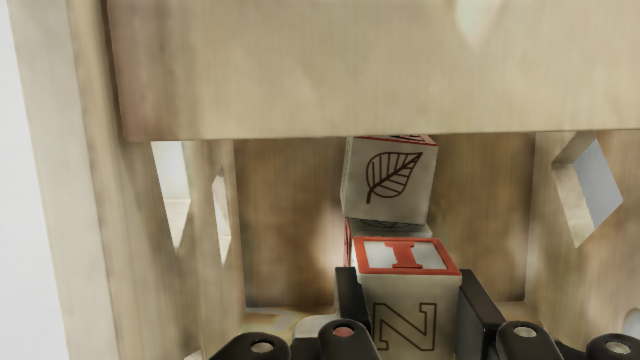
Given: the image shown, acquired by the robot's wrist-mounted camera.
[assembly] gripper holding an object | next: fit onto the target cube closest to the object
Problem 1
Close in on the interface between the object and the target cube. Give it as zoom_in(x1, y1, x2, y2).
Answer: zoom_in(270, 170, 460, 360)
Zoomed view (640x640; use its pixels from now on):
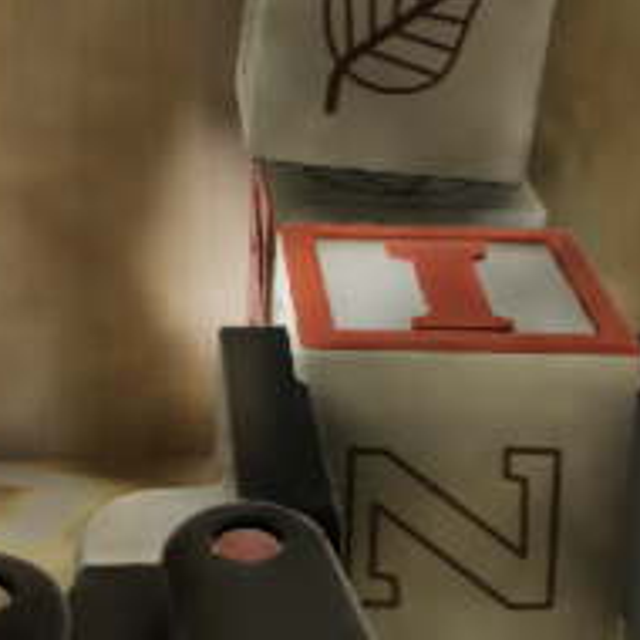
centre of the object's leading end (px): (415, 366)
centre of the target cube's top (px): (403, 339)
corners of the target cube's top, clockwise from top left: (267, 206), (553, 211), (533, 466), (257, 461)
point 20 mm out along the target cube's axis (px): (428, 422)
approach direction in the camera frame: [0.00, -0.25, 0.97]
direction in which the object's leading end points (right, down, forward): [-0.01, -0.25, 0.97]
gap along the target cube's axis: 14.6 mm
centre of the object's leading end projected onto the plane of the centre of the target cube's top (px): (398, 309)
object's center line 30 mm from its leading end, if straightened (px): (462, 516)
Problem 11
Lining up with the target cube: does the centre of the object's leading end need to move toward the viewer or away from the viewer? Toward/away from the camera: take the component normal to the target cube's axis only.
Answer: away
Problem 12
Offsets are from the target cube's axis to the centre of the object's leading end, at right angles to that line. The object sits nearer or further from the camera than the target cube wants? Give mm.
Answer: Nearer, 3.5 mm.
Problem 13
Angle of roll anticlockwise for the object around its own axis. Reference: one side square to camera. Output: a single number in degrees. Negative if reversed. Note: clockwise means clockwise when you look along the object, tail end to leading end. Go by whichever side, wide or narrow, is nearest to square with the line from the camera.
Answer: -20.1
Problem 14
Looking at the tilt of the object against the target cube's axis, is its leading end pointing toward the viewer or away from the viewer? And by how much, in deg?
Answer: 0.0°
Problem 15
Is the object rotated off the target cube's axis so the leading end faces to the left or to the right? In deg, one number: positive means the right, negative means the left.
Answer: -0.5
